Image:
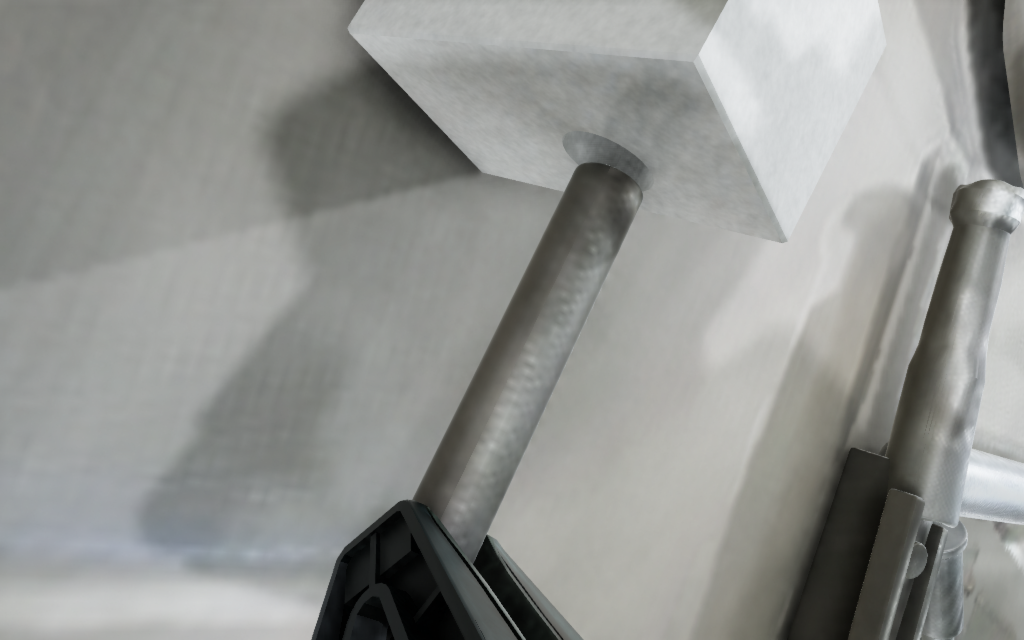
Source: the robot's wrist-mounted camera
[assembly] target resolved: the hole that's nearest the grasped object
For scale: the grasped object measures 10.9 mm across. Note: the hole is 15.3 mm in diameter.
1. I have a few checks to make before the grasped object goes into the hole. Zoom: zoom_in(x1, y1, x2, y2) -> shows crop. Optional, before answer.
zoom_in(370, 20, 790, 440)
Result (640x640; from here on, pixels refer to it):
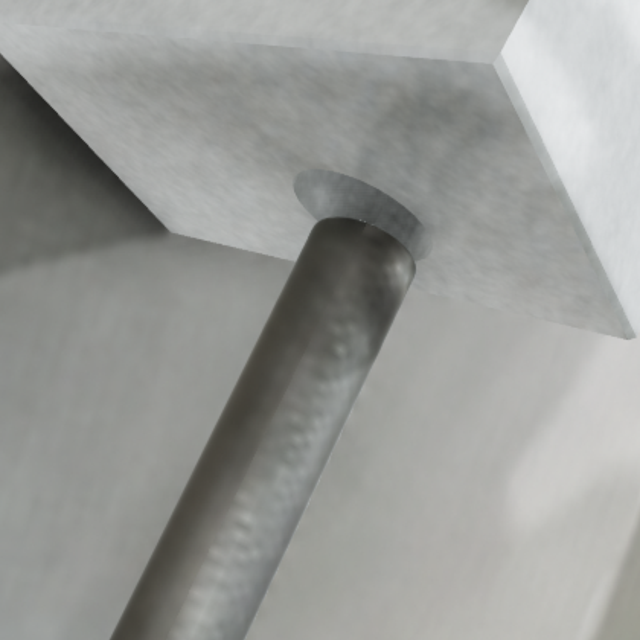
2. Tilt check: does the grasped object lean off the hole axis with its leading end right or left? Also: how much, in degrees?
left, 3.0°
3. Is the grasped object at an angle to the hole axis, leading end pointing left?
yes
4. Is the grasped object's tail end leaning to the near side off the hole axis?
yes
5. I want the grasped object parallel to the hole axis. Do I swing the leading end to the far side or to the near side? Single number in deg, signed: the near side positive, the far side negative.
3.6
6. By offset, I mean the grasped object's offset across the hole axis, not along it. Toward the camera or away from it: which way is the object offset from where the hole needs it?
Toward
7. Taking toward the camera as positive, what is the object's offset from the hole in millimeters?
2 mm
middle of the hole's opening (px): (361, 217)
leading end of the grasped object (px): (366, 245)
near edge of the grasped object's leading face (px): (379, 223)
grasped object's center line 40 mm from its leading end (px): (186, 620)
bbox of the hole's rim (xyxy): [293, 169, 432, 261]
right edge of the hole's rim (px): (430, 254)
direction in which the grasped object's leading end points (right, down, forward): [0.43, -0.88, 0.22]
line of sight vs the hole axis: 67.7°
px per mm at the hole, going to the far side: 4.0
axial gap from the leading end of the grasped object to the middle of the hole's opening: 3 mm
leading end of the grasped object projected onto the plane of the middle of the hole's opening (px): (381, 218)
